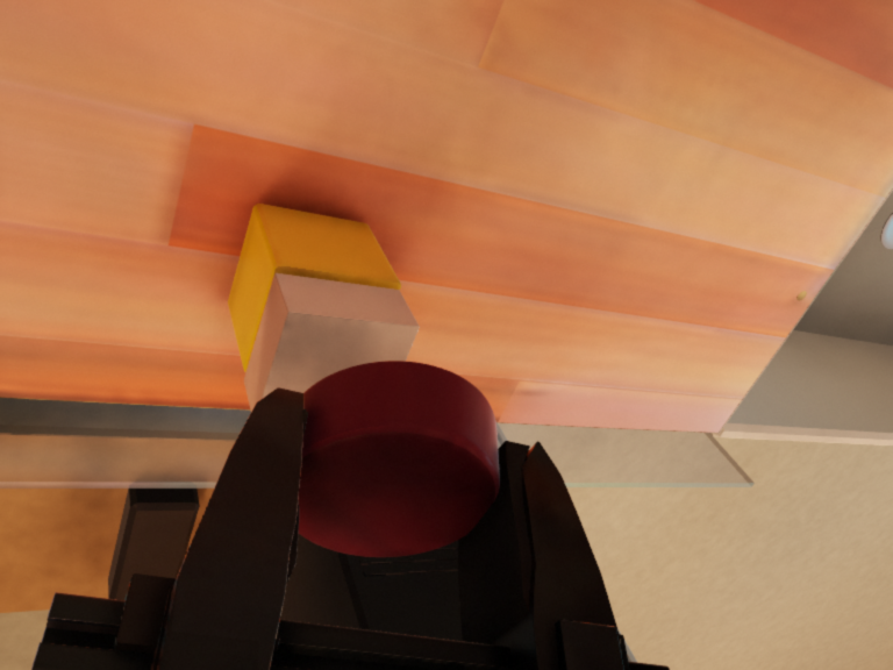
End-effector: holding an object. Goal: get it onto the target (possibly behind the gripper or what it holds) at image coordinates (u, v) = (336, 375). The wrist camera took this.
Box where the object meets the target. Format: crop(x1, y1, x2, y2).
crop(180, 250, 520, 590)
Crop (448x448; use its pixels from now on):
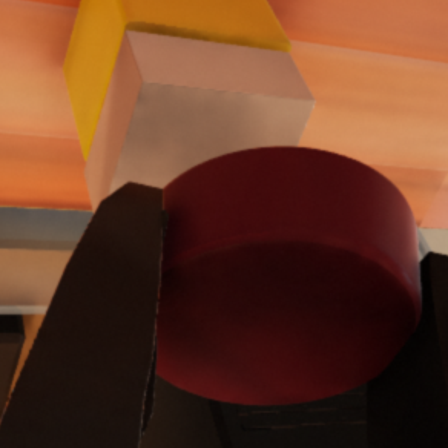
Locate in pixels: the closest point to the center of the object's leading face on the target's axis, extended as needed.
[237, 246]
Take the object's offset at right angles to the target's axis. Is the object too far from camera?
Yes
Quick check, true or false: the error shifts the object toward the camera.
False
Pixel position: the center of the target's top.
[206, 165]
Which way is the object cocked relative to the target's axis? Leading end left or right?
right
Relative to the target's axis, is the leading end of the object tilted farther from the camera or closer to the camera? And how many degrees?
closer, 1°
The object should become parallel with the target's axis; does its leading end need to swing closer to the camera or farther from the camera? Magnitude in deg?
farther, 1°
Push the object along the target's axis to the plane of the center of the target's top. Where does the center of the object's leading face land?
[244, 157]
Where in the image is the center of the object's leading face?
[279, 237]
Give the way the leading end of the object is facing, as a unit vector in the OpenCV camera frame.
[-0.07, -0.69, 0.72]
